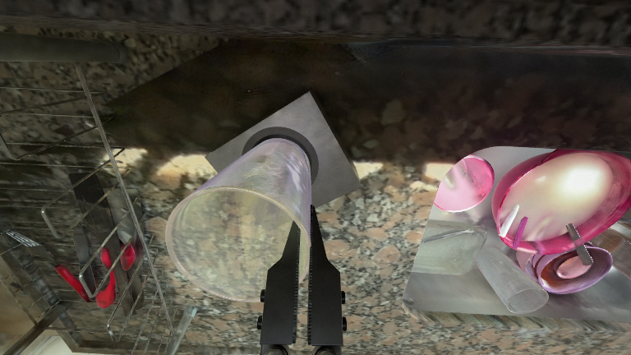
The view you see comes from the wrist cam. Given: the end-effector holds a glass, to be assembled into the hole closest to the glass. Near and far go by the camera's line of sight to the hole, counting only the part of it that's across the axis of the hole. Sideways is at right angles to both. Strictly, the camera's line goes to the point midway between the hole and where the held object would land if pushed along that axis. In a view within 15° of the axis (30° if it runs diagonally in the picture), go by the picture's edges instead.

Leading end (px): (280, 167)
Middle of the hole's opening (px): (280, 165)
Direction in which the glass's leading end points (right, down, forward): [0.03, -0.40, 0.91]
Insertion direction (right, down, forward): [0.02, -0.43, 0.90]
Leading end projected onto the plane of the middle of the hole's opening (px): (282, 161)
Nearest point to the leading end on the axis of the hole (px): (277, 171)

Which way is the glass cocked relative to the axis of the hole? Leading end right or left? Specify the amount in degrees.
Right, 1 degree

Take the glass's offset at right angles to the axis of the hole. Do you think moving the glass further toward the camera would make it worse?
Yes

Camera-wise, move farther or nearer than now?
Farther
